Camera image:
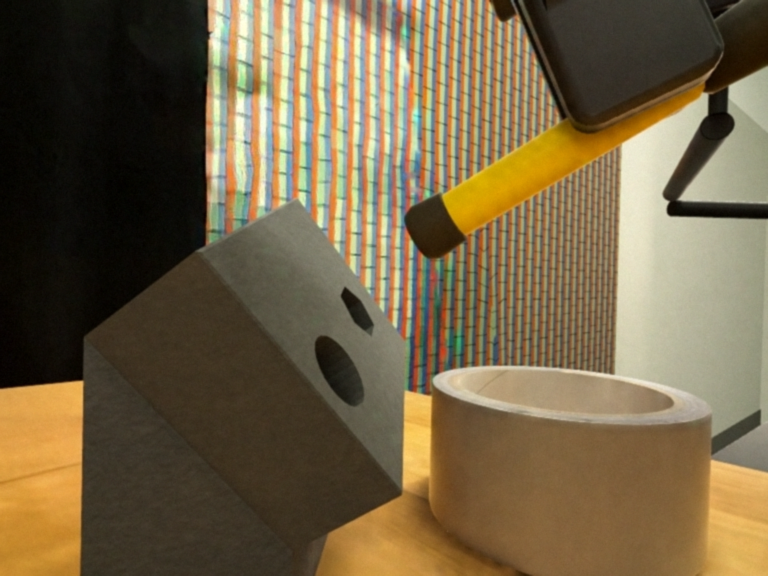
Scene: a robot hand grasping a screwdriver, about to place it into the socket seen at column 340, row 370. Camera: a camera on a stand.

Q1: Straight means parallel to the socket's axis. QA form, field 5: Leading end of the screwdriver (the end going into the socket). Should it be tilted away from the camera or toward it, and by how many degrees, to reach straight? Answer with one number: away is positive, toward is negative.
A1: -8.8°

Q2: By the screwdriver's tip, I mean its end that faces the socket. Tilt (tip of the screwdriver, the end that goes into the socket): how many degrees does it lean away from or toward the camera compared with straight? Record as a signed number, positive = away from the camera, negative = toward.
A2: 8.8°

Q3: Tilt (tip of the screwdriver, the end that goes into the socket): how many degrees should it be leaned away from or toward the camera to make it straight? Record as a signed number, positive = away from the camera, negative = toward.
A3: -8.8°

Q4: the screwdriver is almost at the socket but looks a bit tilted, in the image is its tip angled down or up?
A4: its tip is angled up.

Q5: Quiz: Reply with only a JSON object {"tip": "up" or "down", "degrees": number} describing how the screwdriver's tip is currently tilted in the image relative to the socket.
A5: {"tip": "up", "degrees": 3.3}

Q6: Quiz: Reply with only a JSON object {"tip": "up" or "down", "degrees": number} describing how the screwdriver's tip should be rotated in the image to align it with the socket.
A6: {"tip": "down", "degrees": 3.3}

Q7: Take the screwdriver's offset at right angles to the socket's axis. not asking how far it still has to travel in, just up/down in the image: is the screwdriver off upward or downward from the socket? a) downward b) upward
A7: b

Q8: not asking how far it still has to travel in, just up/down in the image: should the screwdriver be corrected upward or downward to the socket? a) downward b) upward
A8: a

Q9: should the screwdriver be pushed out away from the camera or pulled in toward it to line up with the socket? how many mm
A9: pushed out away from the camera, 2.5 mm

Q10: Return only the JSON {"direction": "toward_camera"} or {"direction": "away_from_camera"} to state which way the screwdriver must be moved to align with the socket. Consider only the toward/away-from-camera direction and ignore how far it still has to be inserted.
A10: {"direction": "away_from_camera"}

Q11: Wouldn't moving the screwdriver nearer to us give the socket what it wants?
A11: No
